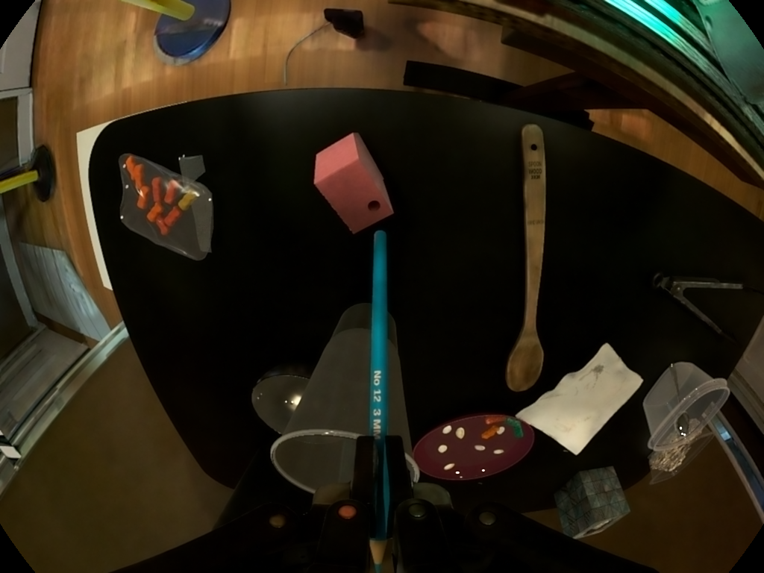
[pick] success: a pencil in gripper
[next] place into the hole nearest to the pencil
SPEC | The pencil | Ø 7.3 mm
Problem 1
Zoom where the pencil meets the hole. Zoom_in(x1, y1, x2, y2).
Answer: zoom_in(340, 180, 440, 280)
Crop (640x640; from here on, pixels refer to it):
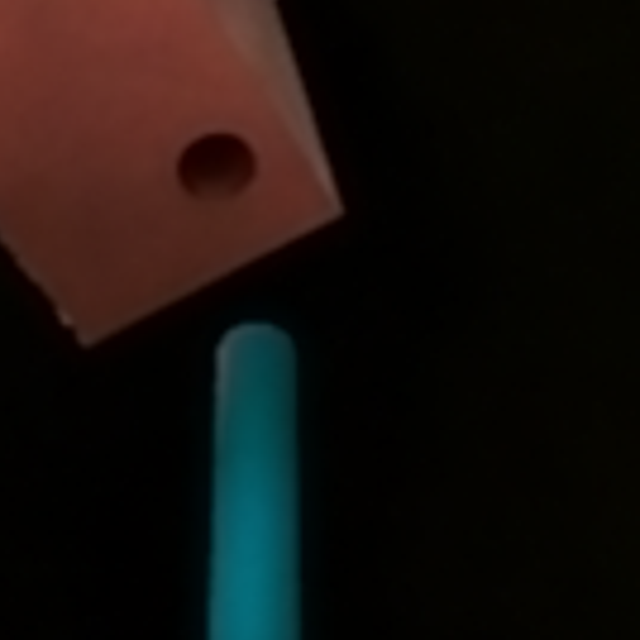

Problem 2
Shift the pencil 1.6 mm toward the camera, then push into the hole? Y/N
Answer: No. Tilt the pencil's rear end 9.6° right and 4.8° toward the camera, pivoting on its leading end. Then make that move, and push it straight in.

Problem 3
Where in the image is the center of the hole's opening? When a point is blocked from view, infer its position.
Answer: (216, 167)

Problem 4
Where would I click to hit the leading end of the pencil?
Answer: (257, 347)

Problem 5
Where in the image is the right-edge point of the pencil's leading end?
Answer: (295, 342)

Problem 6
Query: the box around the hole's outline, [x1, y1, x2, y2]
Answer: [176, 132, 257, 201]

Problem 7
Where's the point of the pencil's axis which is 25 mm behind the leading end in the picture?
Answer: (255, 546)

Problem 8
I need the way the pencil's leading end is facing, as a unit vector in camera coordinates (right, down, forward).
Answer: [0.00, -0.80, 0.60]

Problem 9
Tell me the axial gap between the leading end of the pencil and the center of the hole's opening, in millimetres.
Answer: 30.0 mm

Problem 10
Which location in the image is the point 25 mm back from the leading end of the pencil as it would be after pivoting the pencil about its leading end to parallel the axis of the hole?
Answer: (298, 522)

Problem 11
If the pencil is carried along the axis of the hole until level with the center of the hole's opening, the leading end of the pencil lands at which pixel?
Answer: (217, 180)
